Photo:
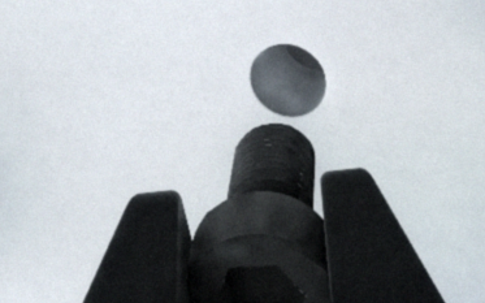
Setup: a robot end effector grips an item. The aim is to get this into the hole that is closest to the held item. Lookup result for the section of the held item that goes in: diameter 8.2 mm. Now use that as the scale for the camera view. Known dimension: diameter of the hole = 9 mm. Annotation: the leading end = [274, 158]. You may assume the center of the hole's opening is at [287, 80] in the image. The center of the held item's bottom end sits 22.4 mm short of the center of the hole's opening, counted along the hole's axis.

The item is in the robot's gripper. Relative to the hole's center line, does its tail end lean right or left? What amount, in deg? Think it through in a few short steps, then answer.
Leading end at [274, 158]
20 mm back along its center line: [264, 254]
If it were straight, that would be at [213, 259]
The difference has a component of 49.7 px right
At about 11.03 px/mm, that's 49.7 / 11.03 = 4.5 mm
Its tail end leans asin(4.5 / 20) = 13° that way, so its leading end points left
Final answer: right, 13 degrees
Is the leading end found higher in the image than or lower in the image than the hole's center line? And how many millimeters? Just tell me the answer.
higher, 1.8 mm
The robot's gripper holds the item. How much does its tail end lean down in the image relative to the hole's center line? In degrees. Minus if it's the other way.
-3
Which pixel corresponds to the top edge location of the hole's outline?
[288, 45]
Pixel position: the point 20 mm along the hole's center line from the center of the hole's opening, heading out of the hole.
[237, 157]
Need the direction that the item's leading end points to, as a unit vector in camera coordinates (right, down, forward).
[0.06, -0.27, 0.96]
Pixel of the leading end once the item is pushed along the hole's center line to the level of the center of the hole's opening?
[327, 71]
